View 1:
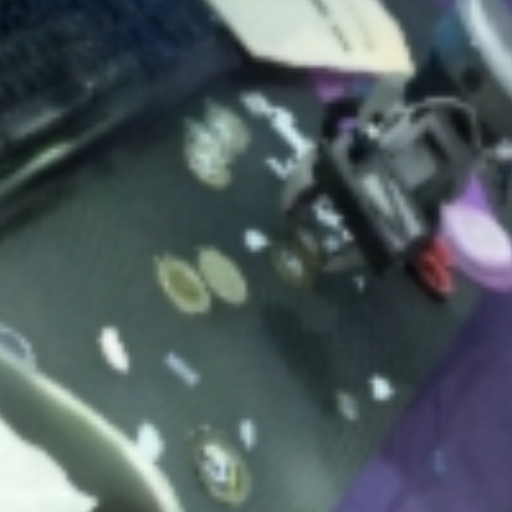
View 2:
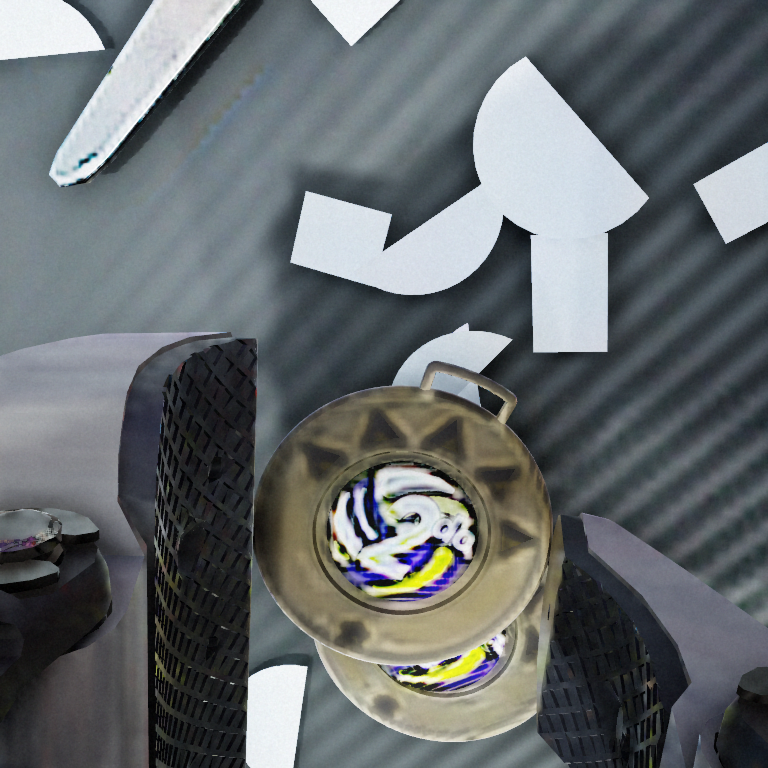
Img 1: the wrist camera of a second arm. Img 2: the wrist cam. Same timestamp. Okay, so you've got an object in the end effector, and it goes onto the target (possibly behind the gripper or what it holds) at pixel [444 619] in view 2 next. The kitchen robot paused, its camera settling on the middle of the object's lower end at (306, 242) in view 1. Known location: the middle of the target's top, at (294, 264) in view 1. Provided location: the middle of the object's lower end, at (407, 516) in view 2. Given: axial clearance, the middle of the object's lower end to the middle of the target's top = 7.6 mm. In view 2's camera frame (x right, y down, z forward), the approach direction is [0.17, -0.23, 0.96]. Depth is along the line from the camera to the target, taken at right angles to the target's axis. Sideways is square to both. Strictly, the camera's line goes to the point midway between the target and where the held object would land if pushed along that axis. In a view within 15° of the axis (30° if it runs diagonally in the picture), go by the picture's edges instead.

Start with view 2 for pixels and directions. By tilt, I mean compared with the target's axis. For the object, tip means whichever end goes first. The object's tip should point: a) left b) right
b
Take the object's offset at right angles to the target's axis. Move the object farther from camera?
Yes
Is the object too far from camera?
No
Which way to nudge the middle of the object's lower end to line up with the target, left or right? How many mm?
Right, 8 mm
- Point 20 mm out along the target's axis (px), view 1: (313, 242)
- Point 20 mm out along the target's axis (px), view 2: (429, 709)
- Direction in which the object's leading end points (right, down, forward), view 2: [0.02, -0.25, 0.97]
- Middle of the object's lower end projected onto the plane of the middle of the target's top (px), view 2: (414, 494)
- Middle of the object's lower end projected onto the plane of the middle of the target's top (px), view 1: (299, 250)
